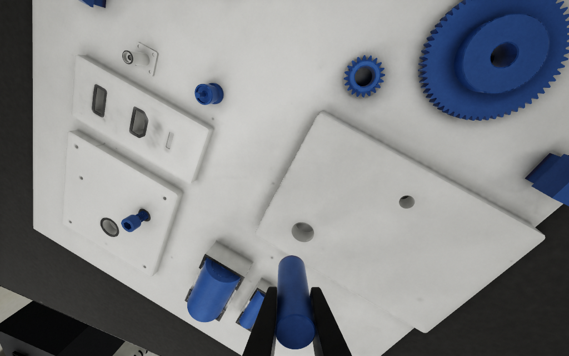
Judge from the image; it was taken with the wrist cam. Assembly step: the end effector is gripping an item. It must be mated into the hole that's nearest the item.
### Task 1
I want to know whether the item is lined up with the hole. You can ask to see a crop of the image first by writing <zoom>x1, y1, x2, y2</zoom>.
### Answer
<zoom>180, 170, 360, 350</zoom>
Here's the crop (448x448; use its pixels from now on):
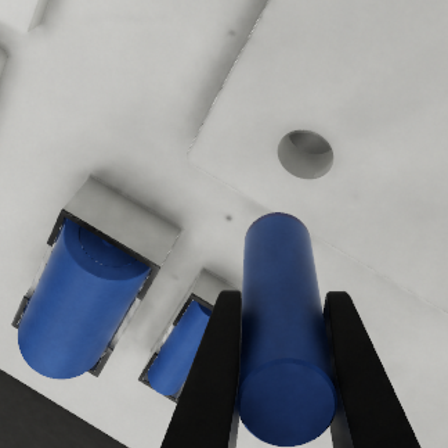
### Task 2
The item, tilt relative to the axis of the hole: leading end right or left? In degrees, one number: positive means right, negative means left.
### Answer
-11
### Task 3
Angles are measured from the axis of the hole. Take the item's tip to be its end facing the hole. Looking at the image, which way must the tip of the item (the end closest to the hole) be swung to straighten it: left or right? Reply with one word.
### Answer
right
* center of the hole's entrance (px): (305, 155)
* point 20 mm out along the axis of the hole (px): (291, 196)
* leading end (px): (277, 242)
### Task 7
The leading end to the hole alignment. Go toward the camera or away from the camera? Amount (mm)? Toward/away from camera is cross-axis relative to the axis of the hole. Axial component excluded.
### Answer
0.1 mm away
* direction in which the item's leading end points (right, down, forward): [-0.01, -0.15, 0.99]
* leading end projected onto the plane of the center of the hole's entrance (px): (305, 155)
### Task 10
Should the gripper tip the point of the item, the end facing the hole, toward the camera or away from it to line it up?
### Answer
Toward the camera
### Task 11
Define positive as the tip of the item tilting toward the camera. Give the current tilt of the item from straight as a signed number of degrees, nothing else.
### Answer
-16
